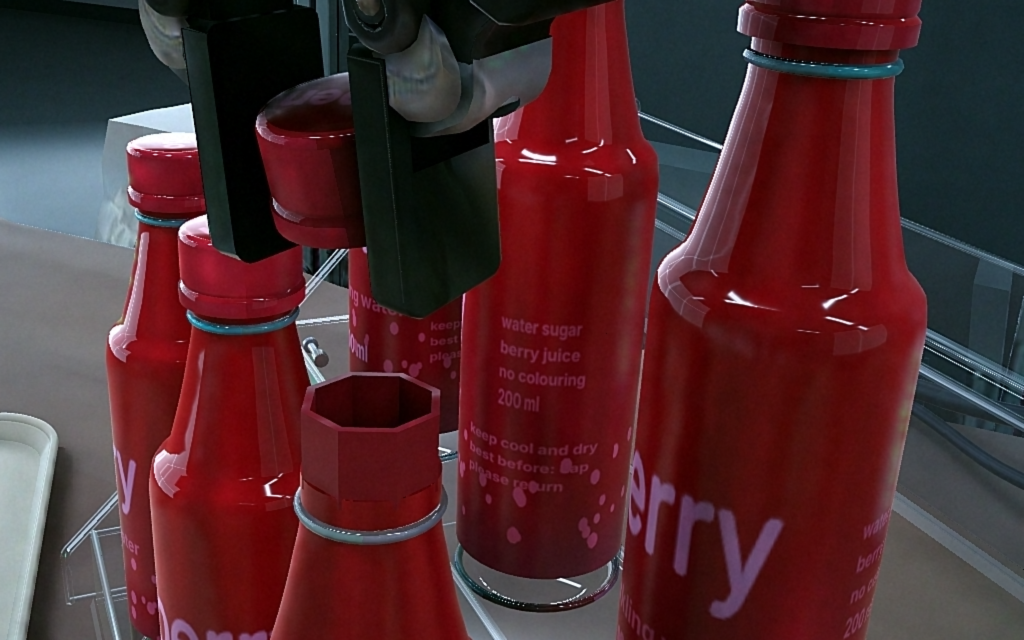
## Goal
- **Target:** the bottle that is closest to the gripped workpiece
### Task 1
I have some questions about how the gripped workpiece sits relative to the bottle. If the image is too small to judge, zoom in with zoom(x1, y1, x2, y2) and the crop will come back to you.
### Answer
zoom(110, 20, 570, 480)
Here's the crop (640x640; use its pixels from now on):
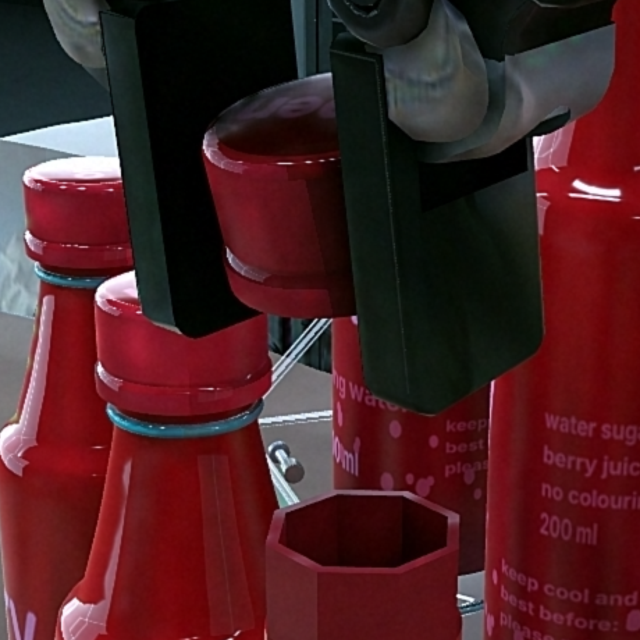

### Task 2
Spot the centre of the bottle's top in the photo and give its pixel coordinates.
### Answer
(364, 529)

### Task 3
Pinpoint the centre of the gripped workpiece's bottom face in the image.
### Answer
(358, 255)

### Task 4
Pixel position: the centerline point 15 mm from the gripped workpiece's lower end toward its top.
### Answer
(332, 130)

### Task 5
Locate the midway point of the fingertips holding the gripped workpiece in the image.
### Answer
(341, 330)

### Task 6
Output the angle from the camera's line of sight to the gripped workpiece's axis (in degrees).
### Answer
65°

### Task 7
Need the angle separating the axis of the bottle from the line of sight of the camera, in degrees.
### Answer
64°

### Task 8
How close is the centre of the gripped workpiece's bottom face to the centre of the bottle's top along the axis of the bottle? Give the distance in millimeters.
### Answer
33.3 mm

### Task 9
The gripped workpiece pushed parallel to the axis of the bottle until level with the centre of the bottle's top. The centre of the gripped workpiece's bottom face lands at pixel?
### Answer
(358, 523)

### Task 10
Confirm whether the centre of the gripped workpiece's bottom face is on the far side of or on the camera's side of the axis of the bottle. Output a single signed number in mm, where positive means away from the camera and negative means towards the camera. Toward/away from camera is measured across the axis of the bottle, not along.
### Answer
1.6

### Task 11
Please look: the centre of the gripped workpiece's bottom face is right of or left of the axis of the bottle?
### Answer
left

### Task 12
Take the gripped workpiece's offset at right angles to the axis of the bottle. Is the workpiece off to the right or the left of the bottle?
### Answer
It's off to the left.

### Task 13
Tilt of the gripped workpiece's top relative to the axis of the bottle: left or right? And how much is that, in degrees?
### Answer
left, 11°

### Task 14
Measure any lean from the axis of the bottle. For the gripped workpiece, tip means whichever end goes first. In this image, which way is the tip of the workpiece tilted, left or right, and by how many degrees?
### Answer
Right, 11 degrees

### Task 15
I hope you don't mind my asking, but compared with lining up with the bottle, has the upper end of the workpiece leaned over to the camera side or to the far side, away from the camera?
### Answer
Camera side
